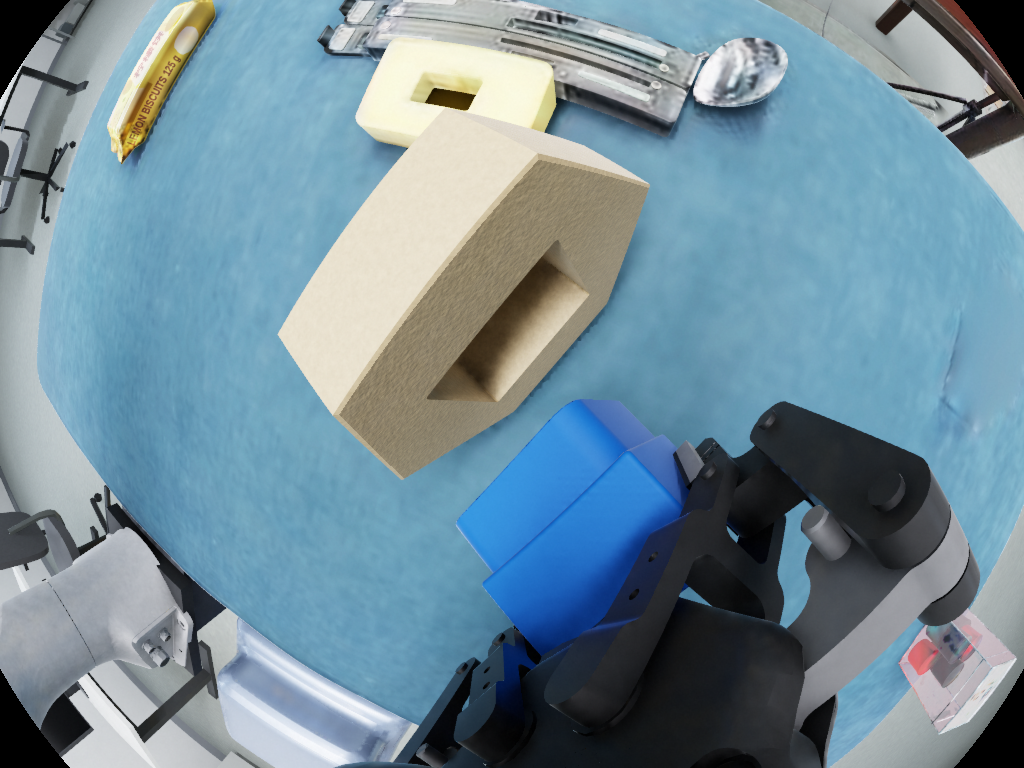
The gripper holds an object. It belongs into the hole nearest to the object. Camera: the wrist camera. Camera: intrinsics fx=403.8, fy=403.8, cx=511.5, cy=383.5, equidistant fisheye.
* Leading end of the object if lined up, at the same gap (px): (597, 405)
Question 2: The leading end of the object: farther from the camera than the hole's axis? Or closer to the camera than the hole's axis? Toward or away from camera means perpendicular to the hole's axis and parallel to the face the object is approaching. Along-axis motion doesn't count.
Closer
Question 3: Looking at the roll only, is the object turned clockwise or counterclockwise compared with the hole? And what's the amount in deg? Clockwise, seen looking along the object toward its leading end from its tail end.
7 degrees counterclockwise
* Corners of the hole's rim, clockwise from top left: (557, 238), (589, 294), (497, 402), (425, 399)
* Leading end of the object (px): (544, 460)
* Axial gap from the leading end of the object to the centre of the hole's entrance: 38.8 mm
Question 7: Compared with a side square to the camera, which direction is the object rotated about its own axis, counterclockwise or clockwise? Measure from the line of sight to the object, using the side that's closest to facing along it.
Counterclockwise
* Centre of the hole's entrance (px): (521, 337)
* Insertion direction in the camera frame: [-0.70, -0.66, 0.28]
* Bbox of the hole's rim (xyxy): [425, 238, 589, 402]
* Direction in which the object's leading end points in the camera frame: [-0.62, -0.68, 0.39]
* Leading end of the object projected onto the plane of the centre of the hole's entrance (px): (470, 386)
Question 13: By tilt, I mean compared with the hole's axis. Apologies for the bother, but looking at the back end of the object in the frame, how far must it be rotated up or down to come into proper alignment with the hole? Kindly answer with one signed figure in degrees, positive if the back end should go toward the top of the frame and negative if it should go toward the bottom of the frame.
+3°
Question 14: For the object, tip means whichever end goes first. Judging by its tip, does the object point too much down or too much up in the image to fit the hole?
up
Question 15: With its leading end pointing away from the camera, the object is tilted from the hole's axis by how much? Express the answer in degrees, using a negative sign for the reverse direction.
7
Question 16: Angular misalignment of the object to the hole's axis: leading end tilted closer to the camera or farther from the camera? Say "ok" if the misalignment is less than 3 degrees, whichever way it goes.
Farther
